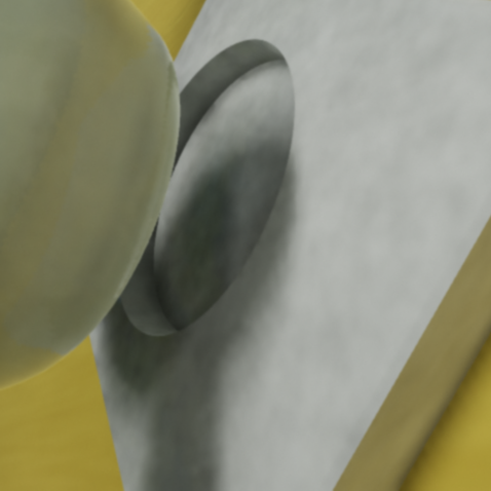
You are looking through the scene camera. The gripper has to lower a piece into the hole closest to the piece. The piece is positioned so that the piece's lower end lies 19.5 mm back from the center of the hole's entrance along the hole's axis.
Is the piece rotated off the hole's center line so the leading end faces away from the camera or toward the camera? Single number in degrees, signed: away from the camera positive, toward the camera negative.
1
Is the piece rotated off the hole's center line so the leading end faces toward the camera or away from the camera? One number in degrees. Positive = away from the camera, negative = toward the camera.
1
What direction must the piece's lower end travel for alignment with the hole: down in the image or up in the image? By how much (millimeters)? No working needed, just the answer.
Up, 10.8 mm
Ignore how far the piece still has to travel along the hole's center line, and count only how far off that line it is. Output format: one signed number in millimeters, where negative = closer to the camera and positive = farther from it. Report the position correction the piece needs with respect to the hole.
7.0
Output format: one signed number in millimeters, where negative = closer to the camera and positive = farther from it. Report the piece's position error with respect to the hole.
-7.0
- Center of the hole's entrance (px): [193, 175]
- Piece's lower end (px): [105, 194]
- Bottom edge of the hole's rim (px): [134, 326]
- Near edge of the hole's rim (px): [277, 195]
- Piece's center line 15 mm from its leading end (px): [20, 173]
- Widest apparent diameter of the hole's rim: 316 px
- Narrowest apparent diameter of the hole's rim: 138 px
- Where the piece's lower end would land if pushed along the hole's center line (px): [189, 217]
